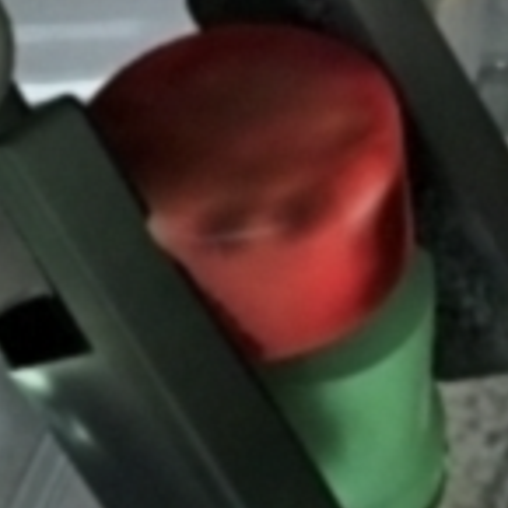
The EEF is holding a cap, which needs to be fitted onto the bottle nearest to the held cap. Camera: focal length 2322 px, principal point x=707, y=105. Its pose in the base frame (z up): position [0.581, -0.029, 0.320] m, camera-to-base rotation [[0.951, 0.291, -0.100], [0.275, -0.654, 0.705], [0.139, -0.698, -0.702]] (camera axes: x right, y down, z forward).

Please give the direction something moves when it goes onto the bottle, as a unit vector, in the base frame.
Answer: [0.00, 0.00, -1.00]
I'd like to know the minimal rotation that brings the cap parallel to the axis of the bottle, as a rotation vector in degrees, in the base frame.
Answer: [4, 10, 0]
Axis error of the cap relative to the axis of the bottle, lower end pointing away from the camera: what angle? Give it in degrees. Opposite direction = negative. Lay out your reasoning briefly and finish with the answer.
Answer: If it were straight, the cap would be seen about 41° from end-on
It's seen about 48° from end-on
Its rear end leans 48 - 41 = 7° away from the camera, so its lower end points toward the camera
=> -7
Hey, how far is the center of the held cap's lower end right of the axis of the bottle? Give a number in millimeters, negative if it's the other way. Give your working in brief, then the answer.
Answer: Lower end at x=257, y=251, bottle at x=293, y=273
Gap along the axis ≈ 2.8 mm
Pushed straight on, it lands at x=257, y=275
Its miss has a component of 35.3 px left
Scale that way ≈ 13.44 px/mm
Offset = 35.3 / 13.44 = 2.6 mm
=> -2.6
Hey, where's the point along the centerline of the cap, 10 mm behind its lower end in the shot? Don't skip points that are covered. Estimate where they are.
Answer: x=239, y=149
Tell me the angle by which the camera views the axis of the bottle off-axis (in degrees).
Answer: 40°
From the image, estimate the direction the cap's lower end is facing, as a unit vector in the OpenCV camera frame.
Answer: [0.01, 0.78, 0.63]
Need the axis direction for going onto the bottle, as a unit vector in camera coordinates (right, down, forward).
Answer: [-0.14, 0.70, 0.70]
